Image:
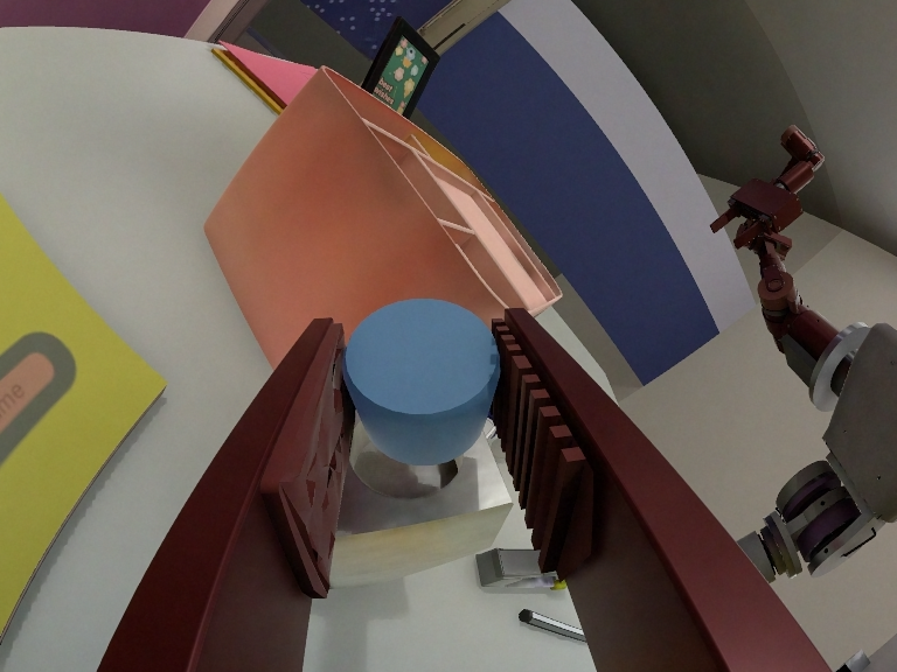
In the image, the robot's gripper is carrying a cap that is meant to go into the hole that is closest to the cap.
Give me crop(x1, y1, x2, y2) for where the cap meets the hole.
crop(280, 280, 550, 550)
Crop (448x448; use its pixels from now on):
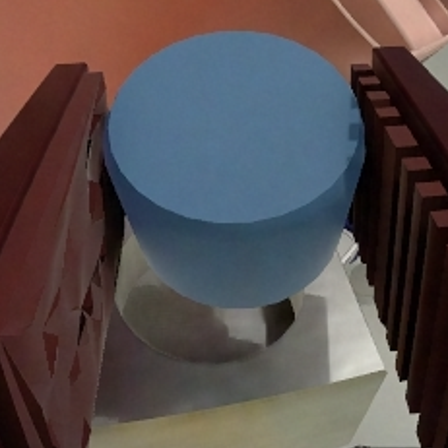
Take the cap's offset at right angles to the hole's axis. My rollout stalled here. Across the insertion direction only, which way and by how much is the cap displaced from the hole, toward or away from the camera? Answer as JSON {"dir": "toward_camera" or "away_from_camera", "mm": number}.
{"dir": "toward_camera", "mm": 1.0}
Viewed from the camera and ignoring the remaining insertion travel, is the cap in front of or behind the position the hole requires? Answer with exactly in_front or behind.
in_front
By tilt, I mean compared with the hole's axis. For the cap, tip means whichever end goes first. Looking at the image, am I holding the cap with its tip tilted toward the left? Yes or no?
No
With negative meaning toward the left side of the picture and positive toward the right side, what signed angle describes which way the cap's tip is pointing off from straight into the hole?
+4°
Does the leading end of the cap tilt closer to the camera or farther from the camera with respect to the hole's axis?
farther
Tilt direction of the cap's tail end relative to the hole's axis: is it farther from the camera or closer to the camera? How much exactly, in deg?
6° closer
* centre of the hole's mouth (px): x=208, y=278
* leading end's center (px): x=239, y=223
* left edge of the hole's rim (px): x=113, y=272
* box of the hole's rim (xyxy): [112, 204, 304, 363]
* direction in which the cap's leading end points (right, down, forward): [-0.02, 0.68, 0.73]
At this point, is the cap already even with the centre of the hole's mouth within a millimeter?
no
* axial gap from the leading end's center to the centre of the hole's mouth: 14.7 mm
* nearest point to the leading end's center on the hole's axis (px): x=209, y=215
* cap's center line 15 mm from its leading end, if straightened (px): x=244, y=140
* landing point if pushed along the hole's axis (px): x=235, y=284
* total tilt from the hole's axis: 7°
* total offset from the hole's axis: 4.0 mm
